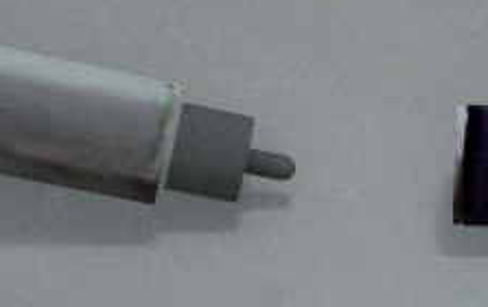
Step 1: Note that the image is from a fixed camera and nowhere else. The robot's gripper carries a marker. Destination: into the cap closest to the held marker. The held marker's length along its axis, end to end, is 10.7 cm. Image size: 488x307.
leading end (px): (295, 170)
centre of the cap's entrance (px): (456, 164)
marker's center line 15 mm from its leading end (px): (152, 141)
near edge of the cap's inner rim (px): (454, 164)
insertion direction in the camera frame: [1.00, 0.05, 0.07]
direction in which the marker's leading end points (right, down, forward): [0.94, 0.21, 0.26]
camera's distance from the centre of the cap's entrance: 17.3 cm
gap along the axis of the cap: 17.1 mm
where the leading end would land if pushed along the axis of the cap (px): (456, 177)
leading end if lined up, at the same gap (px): (293, 157)
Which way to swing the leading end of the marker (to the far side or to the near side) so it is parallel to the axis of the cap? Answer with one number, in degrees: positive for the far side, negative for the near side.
-11
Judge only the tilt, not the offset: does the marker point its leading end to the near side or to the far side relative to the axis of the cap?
far side
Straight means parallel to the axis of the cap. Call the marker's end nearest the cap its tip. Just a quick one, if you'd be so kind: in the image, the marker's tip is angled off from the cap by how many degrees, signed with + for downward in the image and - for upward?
+9°
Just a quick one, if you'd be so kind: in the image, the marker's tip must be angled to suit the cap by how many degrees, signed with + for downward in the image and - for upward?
-9°
